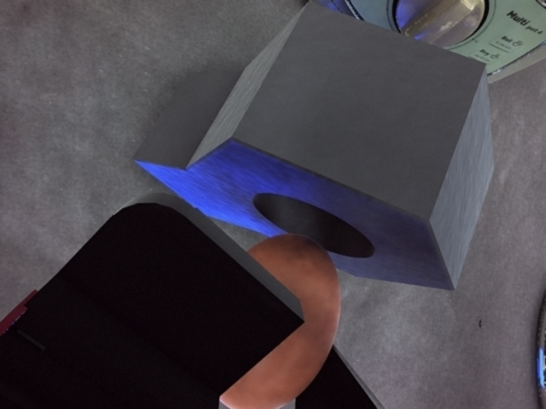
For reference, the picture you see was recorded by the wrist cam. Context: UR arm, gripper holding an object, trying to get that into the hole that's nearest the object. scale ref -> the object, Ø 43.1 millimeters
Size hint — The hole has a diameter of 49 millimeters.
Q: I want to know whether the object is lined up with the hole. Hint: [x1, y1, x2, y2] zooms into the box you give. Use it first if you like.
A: [140, 89, 460, 409]
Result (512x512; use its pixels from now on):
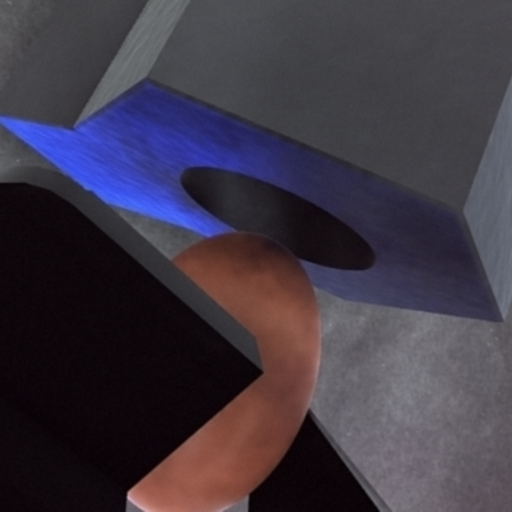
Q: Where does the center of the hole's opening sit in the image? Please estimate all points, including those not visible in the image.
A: (273, 221)
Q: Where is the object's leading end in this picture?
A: (269, 240)
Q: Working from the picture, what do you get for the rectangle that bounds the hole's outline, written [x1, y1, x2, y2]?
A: [179, 166, 375, 270]
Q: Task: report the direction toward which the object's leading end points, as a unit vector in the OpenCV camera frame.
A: [0.43, -0.83, 0.35]
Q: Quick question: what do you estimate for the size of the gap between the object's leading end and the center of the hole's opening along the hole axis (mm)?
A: 4.6 mm
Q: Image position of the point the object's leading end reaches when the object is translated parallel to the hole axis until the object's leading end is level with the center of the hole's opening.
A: (277, 223)
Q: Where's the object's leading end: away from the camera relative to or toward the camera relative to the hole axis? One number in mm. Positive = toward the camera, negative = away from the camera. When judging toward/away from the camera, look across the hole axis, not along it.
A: 0.4
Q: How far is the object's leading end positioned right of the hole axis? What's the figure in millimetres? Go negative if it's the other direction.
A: 0.9
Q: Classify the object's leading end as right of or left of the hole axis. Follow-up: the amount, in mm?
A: Right, 0.9 mm
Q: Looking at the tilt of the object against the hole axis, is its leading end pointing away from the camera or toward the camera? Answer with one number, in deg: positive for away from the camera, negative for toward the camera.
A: 4
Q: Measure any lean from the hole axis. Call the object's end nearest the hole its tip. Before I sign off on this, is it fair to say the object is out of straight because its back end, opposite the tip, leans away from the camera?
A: No
